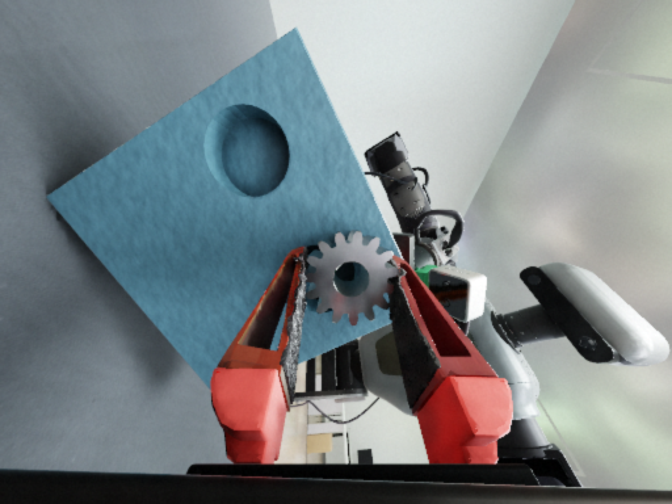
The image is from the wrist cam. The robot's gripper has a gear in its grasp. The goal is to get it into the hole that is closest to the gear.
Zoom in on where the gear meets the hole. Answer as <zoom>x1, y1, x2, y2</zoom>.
<zoom>190, 120, 430, 360</zoom>
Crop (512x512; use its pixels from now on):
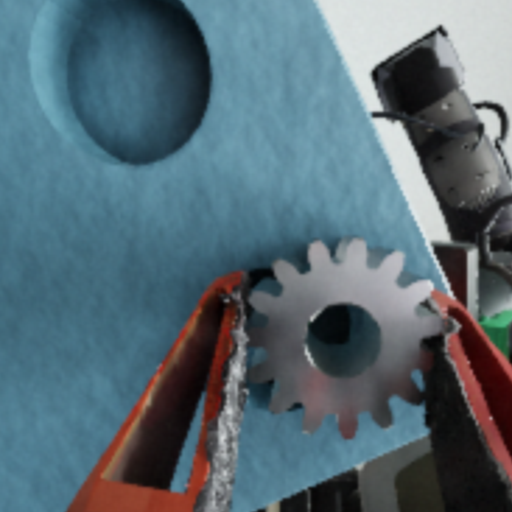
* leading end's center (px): x=335, y=316
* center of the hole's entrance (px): x=278, y=342
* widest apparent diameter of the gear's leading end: 161 px
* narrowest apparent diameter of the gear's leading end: 157 px
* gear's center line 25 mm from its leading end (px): x=342, y=340
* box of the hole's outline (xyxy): [200, 266, 355, 410]
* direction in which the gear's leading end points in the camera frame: [-0.01, -0.11, 0.99]
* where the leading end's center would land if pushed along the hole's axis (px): x=334, y=312
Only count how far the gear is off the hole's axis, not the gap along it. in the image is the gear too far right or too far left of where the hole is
too far right
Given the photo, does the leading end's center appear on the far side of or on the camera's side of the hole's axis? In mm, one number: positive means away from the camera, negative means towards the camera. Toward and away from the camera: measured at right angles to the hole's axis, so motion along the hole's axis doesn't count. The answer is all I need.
-9.4
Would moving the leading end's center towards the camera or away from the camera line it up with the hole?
away
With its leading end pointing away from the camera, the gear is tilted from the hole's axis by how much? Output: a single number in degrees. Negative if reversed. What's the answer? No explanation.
7
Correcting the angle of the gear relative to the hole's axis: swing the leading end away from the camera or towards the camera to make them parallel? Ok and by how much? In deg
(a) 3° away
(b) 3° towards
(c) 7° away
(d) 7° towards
d
